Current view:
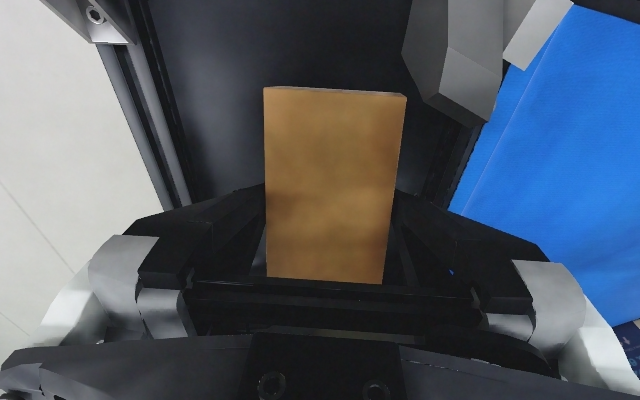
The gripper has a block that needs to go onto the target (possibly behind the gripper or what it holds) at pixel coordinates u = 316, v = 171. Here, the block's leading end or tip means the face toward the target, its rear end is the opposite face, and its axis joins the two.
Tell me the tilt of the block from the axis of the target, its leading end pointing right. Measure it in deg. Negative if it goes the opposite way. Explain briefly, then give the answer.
Leading end at [333, 185]
20 mm back along its center line: [333, 197]
If it were straight, that would be at [337, 209]
The difference has a component of 2.8 px left
At about 1.93 px/mm, that's 2.8 / 1.93 = 1.5 mm
Its rear end leans asin(1.5 / 20) = 4° that way, so its leading end points right
Final answer: 4

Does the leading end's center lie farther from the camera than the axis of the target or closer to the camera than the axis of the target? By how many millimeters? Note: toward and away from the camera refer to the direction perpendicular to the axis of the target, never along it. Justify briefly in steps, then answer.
Leading end at [333, 185], target at [316, 171]
Gap along the axis ≈ 34.0 mm
Pushed straight on, it lands at [327, 153]
Its miss has a component of 16.2 px closer to the camera
Scale that way ≈ 1.23 px/mm
Offset = 16.2 / 1.23 = 13.2 mm
Final answer: Closer, 13.2 mm

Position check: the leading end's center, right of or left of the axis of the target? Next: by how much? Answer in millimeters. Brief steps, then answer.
Leading end at [333, 185], target at [316, 171]
Gap along the axis ≈ 34.0 mm
Pushed straight on, it lands at [327, 153]
Its miss has a component of 13.5 px right
Scale that way ≈ 1.49 px/mm
Offset = 13.5 / 1.49 = 9.1 mm
Final answer: Right, 9.1 mm

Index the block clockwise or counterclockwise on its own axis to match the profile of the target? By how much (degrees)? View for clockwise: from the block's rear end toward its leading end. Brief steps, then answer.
Across its leading end, its midline runs from [279, 182] to [387, 189]
Matched to the target, that would run from [279, 183] to [387, 188]
So it's rolled about 1° clockwise
Final answer: Counterclockwise, 1°

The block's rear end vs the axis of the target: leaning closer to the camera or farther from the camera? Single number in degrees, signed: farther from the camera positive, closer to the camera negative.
-22

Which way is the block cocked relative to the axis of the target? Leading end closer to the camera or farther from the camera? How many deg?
Farther, 22°

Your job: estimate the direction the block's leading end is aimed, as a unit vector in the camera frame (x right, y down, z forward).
[0.05, -0.35, 0.94]

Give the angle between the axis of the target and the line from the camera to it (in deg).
36°

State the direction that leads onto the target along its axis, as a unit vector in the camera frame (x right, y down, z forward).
[-0.08, -0.66, 0.74]
